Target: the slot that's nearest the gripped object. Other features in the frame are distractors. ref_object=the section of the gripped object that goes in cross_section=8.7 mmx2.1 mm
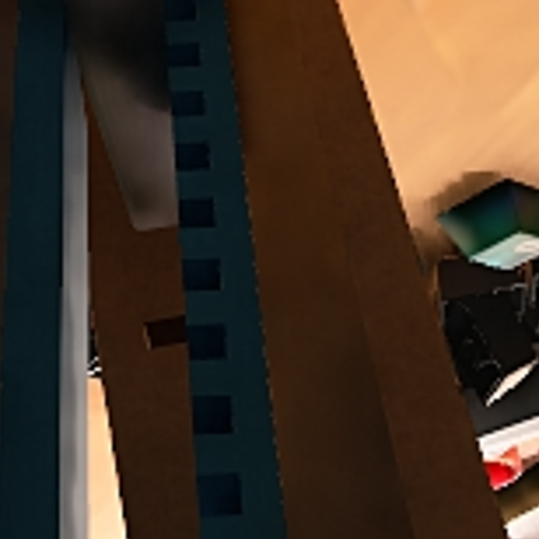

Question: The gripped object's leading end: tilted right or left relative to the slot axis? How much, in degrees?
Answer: left, 1°
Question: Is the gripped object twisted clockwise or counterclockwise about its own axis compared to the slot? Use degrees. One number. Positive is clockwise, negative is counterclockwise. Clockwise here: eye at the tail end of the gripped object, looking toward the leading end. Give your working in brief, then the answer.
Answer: Across its leading end, its midline runs from (132, 223) to (195, 218)
Matched to the slot, that would run from (133, 226) to (195, 215)
So it's rolled about 7° clockwise
Final answer: +7
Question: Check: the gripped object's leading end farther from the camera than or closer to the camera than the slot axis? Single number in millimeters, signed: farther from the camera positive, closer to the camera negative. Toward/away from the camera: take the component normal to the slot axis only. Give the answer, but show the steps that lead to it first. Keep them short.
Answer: Leading end at (164, 220), slot at (192, 327)
Gap along the axis ≈ 22.7 mm
Pushed straight in, it lands at (183, 318)
Its miss has a component of 10.1 px farther from the camera
Scale that way ≈ 9.82 px/mm
Offset = 10.1 / 9.82 = 1.0 mm
Final answer: +1.0
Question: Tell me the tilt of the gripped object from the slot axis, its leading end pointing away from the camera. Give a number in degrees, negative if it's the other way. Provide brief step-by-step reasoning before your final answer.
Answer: If it were straight, the gripped object would be seen about 25° from end-on
It's seen about 28° from end-on
Its tail end leans 28 - 25 = 3° farther from the camera, so its leading end points closer to the camera
Final answer: -3
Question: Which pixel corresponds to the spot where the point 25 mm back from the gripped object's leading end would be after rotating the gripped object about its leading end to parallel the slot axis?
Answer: (134, 67)
